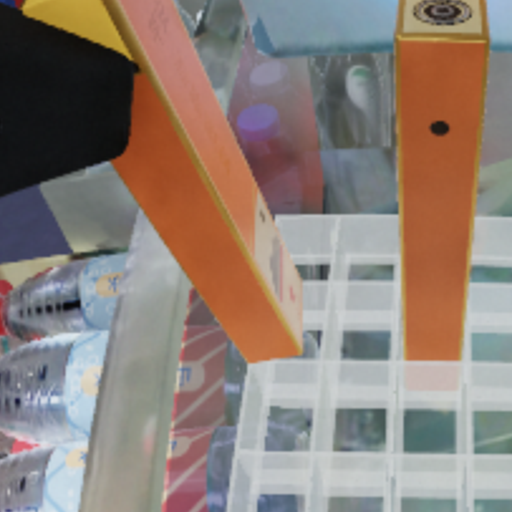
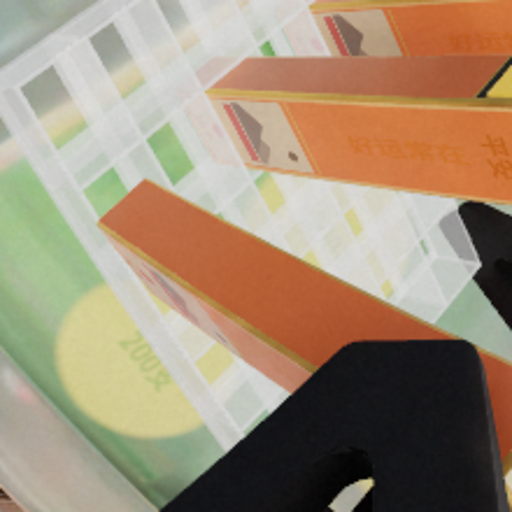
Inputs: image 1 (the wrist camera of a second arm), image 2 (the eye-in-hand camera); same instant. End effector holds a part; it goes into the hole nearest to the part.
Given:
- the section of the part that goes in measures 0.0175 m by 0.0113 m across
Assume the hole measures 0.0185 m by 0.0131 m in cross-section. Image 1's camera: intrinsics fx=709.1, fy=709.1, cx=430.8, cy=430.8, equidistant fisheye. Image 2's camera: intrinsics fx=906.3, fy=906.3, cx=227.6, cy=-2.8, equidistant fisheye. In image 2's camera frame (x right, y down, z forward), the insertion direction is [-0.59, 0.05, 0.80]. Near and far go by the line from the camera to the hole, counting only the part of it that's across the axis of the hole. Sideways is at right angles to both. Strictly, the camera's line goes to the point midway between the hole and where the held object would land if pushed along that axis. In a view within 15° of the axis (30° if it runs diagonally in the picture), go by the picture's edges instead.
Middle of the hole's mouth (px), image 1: [291, 320]
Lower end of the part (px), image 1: [275, 322]
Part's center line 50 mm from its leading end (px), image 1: [172, 138]
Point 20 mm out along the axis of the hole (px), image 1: [274, 253]
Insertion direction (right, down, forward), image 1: [-0.01, 0.46, 0.89]
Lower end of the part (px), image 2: [148, 236]
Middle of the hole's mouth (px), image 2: [140, 211]
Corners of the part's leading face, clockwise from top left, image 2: [92, 222], [145, 174], [200, 248], [151, 294]
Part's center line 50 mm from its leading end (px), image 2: [348, 360]
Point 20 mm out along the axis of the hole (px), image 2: [212, 231]
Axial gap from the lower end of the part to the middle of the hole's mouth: 3.0 mm
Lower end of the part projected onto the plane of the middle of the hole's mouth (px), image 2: [138, 232]
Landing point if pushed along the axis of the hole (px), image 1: [278, 331]
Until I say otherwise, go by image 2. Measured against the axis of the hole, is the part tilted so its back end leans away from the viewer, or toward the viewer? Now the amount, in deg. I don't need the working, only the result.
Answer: Toward, 1 degree
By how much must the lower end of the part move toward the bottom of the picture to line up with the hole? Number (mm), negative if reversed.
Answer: -3.4
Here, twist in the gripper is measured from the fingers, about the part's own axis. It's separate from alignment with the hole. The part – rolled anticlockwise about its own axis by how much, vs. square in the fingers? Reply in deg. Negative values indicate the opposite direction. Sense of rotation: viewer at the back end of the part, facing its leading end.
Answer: +1
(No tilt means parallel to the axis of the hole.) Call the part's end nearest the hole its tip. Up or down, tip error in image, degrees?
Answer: Up 8°
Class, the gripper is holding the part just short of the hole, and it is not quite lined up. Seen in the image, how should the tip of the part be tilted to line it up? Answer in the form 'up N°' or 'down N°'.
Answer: down 8°
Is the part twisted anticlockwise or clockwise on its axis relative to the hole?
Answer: Anticlockwise
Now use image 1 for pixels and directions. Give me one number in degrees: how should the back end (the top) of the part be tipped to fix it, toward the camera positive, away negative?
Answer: -2°
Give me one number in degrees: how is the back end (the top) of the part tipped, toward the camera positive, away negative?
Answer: +2°
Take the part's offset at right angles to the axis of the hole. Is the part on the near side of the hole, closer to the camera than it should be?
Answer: Yes
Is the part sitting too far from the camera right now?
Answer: No
